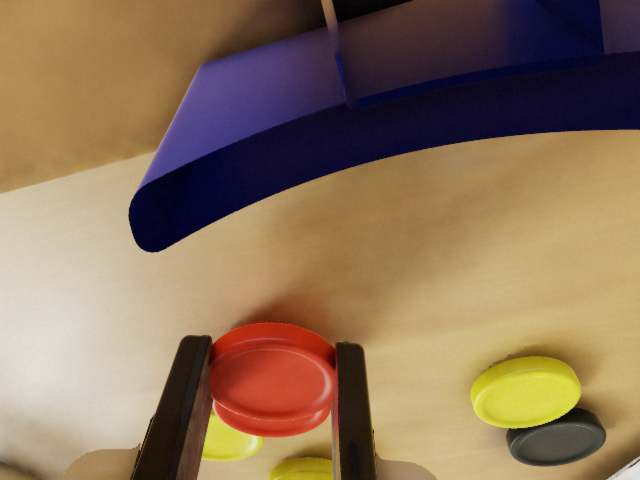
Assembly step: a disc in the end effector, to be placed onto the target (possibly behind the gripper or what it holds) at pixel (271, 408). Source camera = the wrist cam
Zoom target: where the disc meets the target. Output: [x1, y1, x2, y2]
[80, 120, 440, 480]
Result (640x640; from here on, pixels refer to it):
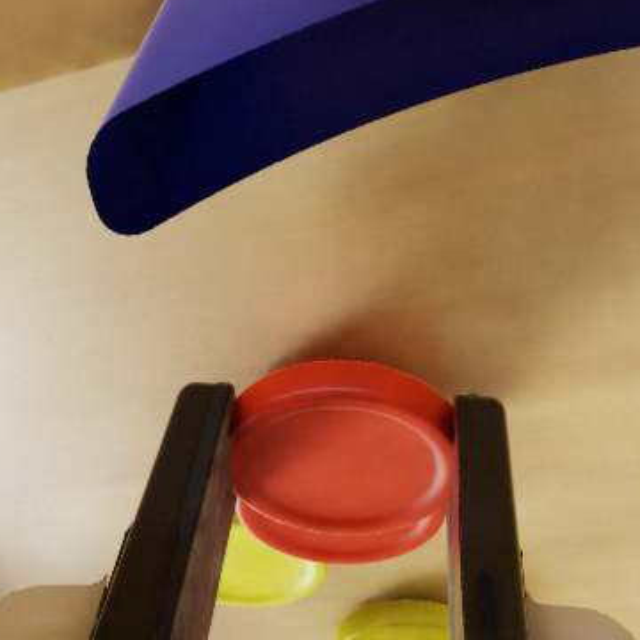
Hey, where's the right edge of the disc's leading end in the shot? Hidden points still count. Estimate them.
[463, 443]
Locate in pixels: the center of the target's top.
[340, 513]
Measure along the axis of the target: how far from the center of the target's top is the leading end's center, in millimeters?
0 mm
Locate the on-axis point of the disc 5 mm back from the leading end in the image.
[342, 467]
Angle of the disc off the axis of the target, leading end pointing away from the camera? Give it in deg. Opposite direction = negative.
0
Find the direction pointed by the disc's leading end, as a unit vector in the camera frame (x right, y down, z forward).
[0.00, -0.64, 0.77]
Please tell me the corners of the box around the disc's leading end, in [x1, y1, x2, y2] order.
[225, 356, 464, 501]
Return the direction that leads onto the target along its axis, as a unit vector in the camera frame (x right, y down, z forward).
[0.00, -0.64, 0.77]
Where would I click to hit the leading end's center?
[345, 435]
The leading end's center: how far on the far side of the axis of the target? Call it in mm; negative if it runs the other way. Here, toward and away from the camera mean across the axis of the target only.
-19
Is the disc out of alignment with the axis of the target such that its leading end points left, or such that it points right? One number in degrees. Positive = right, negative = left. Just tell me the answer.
0
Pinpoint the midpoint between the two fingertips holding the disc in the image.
[345, 441]
